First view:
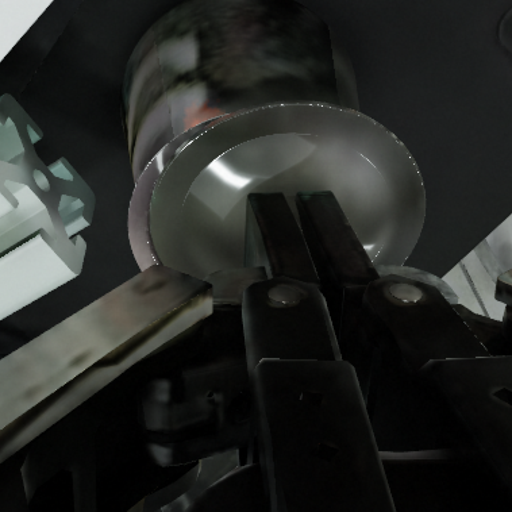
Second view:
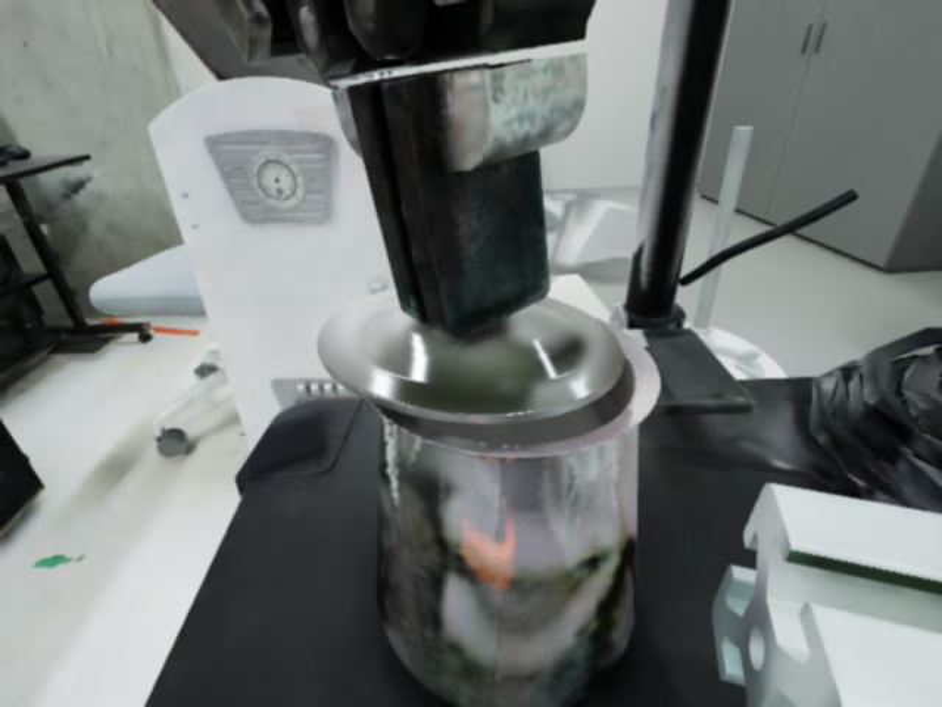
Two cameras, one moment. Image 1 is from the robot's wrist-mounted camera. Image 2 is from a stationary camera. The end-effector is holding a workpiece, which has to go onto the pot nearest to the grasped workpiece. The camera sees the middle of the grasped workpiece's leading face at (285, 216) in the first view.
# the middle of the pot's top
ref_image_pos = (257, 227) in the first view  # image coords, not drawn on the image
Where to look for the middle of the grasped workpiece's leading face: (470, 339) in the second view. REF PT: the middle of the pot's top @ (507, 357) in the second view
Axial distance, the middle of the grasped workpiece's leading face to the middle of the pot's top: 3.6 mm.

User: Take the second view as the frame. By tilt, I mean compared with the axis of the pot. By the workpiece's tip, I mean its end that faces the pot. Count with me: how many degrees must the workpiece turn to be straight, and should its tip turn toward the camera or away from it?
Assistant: 3 degrees, away from the camera.
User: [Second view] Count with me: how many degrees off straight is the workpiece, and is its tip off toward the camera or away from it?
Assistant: 3 degrees, toward the camera.
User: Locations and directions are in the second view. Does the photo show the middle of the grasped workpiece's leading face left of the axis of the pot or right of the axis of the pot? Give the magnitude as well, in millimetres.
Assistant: 7 mm left
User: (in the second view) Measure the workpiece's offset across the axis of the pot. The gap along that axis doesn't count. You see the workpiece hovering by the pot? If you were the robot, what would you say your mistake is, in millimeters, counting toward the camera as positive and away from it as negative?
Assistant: -1 mm
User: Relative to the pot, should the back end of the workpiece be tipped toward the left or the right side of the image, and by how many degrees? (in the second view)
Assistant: Toward the left side, 4 degrees
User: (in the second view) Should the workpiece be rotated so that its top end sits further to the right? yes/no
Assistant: no
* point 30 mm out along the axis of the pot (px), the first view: (271, 316)
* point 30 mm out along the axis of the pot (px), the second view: (510, 193)
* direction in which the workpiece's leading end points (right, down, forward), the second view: [-0.05, 0.89, 0.45]
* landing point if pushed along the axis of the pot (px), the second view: (471, 355)
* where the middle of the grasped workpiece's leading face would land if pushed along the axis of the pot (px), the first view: (283, 207)
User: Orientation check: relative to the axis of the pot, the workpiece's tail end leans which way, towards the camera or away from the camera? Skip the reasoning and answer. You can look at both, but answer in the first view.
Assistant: away
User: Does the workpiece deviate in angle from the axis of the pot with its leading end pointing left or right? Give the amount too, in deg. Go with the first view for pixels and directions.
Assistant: 1° right
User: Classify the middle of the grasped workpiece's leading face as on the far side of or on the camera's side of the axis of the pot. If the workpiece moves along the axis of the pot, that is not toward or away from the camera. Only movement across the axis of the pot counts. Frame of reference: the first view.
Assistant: camera's side
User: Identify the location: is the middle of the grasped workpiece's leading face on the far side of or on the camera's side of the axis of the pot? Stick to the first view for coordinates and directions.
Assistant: camera's side
